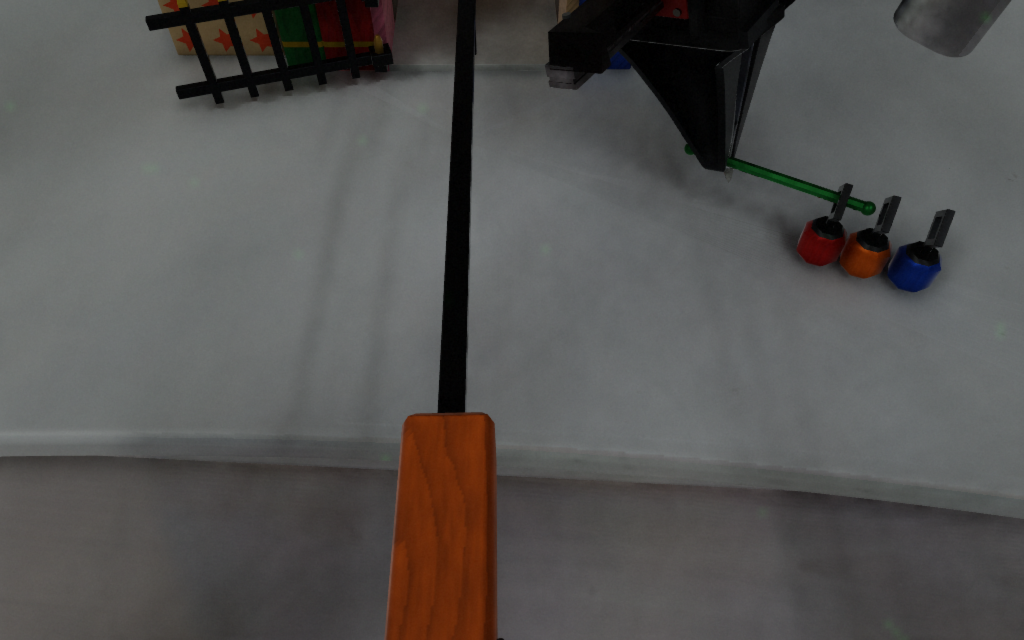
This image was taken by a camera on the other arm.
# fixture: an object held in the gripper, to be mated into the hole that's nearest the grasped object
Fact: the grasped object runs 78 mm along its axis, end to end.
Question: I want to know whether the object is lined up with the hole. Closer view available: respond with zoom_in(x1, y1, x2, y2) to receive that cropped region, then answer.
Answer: zoom_in(790, 160, 910, 280)
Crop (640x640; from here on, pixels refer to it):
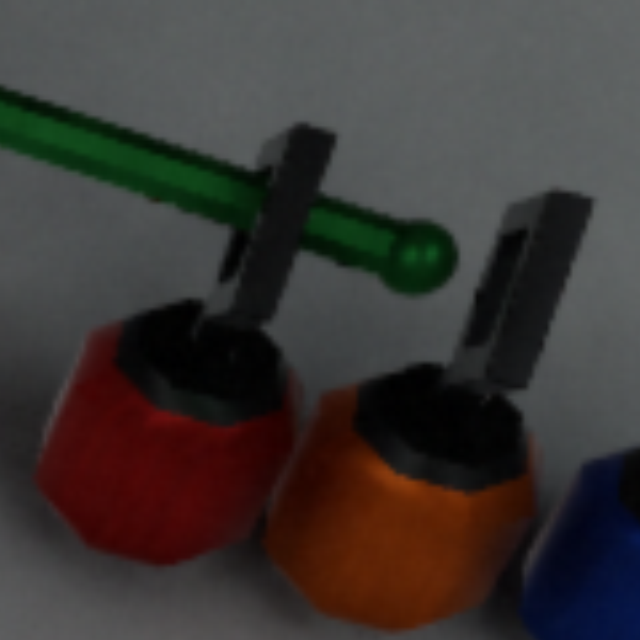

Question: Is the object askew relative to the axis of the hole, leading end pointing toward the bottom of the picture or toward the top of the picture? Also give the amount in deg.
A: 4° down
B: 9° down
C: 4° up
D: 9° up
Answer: A

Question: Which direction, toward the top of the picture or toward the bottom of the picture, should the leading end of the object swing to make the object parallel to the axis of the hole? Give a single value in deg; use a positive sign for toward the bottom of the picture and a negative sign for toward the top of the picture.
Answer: -4

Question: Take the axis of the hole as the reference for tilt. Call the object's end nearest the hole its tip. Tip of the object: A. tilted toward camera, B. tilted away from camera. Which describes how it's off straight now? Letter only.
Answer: A

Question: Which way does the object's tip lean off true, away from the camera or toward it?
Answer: Toward

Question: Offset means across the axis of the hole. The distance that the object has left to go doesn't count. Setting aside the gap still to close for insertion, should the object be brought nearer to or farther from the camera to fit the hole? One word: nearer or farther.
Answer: farther

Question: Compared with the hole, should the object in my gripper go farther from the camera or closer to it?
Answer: It should go farther from the camera.
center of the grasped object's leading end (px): (454, 271)
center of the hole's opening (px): (495, 289)
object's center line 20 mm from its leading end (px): (172, 176)
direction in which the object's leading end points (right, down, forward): [0.82, 0.40, -0.41]
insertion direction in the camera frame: [0.93, 0.30, -0.22]
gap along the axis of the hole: 3.6 mm
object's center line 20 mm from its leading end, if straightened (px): (163, 195)
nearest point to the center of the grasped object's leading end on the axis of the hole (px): (443, 275)
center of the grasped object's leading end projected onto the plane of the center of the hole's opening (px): (508, 285)
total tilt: 14°
